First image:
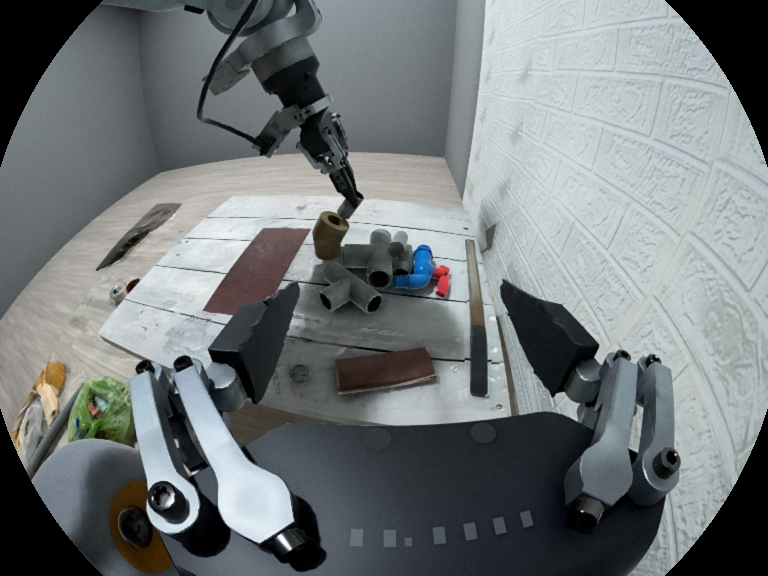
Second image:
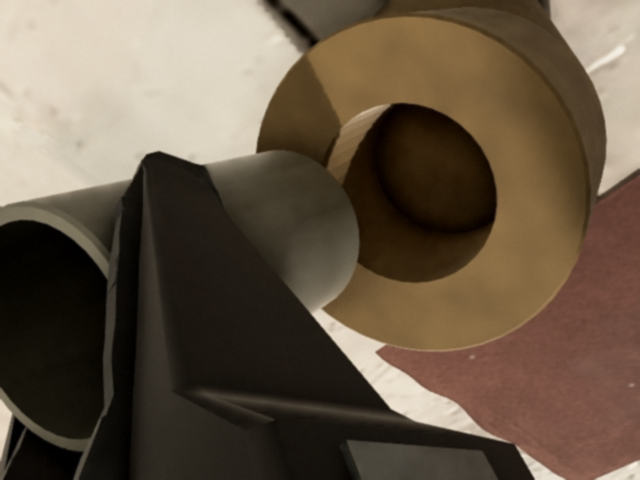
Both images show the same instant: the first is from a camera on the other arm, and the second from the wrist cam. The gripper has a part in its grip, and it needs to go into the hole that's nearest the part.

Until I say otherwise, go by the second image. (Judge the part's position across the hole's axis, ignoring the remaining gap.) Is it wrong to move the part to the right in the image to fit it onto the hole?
No
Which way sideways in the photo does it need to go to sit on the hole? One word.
right
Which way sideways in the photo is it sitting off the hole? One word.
left
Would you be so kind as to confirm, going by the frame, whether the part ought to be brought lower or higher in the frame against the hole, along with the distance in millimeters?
Higher, 4.5 mm
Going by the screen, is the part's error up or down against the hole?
The error is down on the screen.
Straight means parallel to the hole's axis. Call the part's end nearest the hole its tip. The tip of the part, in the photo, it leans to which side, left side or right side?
right
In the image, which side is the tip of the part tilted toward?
Right
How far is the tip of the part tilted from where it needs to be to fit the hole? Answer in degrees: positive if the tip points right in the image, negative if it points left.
+3°
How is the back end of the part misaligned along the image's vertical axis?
Tilted up
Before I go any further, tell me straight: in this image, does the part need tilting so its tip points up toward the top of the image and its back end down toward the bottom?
Yes
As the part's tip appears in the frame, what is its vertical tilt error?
Tip tilted down
